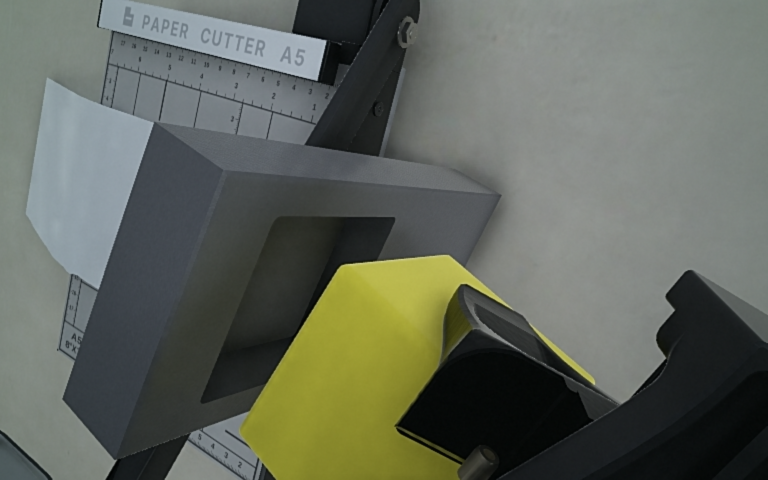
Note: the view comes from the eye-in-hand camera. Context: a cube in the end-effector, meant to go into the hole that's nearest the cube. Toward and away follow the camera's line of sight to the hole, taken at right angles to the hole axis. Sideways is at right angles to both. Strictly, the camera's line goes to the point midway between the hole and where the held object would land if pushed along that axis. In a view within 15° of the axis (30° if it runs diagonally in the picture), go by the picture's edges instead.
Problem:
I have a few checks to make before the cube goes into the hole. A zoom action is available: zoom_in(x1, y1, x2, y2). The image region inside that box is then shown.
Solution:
zoom_in(90, 120, 450, 480)
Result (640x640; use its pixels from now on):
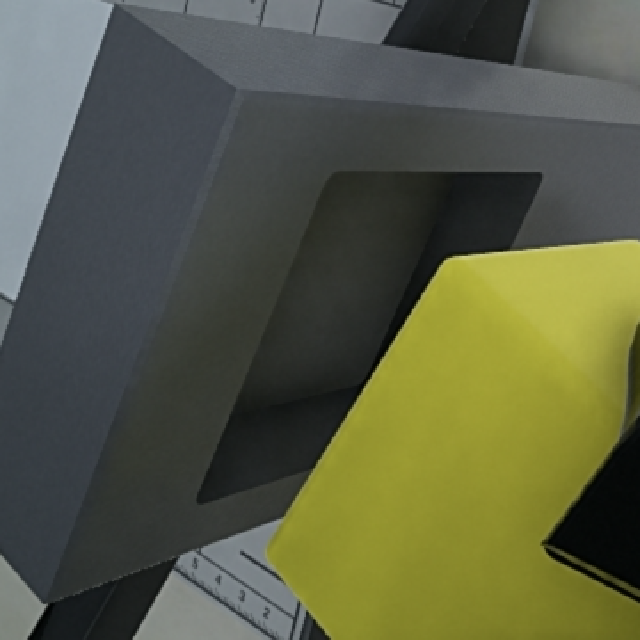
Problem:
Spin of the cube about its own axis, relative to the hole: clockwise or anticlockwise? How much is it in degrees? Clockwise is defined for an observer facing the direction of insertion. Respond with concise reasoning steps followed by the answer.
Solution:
Across its leading end, its midline runs from (378, 506) to (552, 242)
Matched to the hole, that would run from (379, 505) to (551, 242)
So it's rolled about 0°
=> 0 deg
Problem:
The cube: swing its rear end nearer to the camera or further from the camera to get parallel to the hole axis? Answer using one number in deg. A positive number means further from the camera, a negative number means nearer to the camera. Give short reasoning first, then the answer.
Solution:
Leading end at (460, 381)
20 mm back along its center line: (542, 462)
If it were straight, that would be at (549, 450)
The difference has a component of 2.6 px further from the camera
At about 1.96 px/mm, that's 2.6 / 1.96 = 1.3 mm
Its rear end leans asin(1.3 / 20) = 4° that way, so its leading end points nearer to the camera
=> -4
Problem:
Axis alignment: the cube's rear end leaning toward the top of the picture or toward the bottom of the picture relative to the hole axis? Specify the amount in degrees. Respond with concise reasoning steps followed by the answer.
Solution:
Leading end at (460, 381)
20 mm back along its center line: (542, 462)
If it were straight, that would be at (549, 450)
The difference has a component of 14.9 px toward the bottom of the picture
At about 6.21 px/mm, that's 14.9 / 6.21 = 2.4 mm
Its rear end leans asin(2.4 / 20) = 7° that way, so its leading end points toward the top of the picture
=> 7 deg down
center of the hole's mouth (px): (385, 325)
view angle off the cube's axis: 70 deg
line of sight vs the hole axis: 61 deg
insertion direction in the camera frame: [-0.75, -0.49, 0.45]
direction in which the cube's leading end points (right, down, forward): [-0.69, -0.61, 0.40]
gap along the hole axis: 18.1 mm
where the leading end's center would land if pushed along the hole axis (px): (387, 324)
